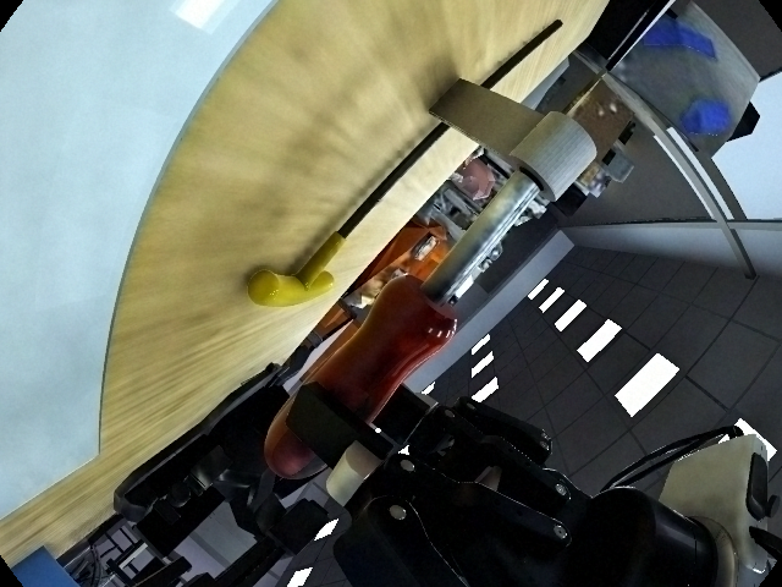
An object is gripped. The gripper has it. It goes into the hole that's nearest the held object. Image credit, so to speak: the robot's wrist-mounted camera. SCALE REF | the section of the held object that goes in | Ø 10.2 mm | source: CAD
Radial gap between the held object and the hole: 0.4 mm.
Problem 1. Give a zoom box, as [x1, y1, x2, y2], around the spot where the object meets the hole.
[440, 100, 590, 250]
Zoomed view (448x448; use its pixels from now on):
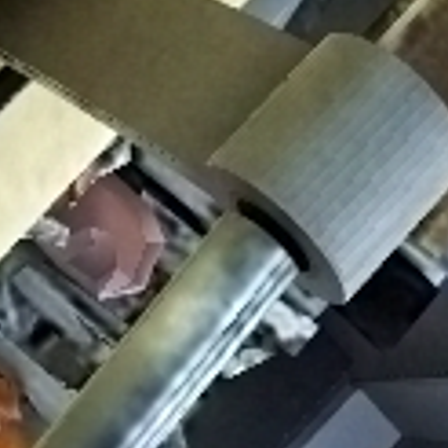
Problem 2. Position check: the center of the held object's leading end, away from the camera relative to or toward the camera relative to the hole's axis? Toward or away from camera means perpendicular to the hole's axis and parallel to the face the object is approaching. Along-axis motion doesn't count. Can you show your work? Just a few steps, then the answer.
Leading end at [262, 241], hole at [273, 235]
Gap along the axis ≈ 2.1 mm
Pushed straight in, it lands at [274, 228]
Its miss has a component of 5.9 px toward the camera
Scale that way ≈ 2.23 px/mm
Offset = 5.9 / 2.23 = 2.6 mm
Answer: Toward
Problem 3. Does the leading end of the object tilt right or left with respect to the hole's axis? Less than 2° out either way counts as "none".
Left
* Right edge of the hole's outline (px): [309, 271]
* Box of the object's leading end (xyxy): [225, 209, 299, 273]
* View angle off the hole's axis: 76°
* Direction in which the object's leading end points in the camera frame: [0.61, -0.74, -0.30]
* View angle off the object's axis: 77°
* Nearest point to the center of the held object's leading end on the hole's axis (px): [261, 248]
